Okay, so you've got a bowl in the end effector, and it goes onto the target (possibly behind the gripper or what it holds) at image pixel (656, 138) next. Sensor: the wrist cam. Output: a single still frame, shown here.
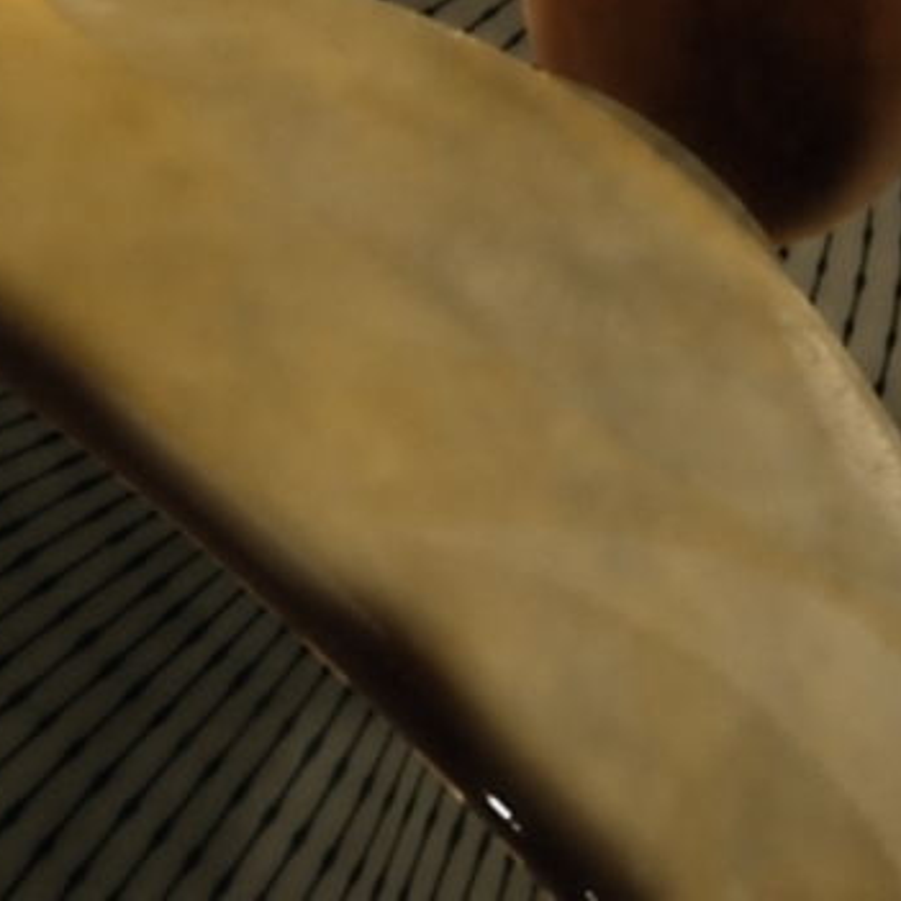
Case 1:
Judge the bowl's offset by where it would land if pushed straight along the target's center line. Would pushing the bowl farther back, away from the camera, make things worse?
Yes

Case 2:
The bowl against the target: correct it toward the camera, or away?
toward the camera

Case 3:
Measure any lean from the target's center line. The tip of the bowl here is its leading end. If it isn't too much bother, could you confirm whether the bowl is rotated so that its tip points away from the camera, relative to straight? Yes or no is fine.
Yes

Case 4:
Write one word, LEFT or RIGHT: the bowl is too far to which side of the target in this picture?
LEFT

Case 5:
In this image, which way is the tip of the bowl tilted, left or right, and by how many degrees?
Right, 5 degrees
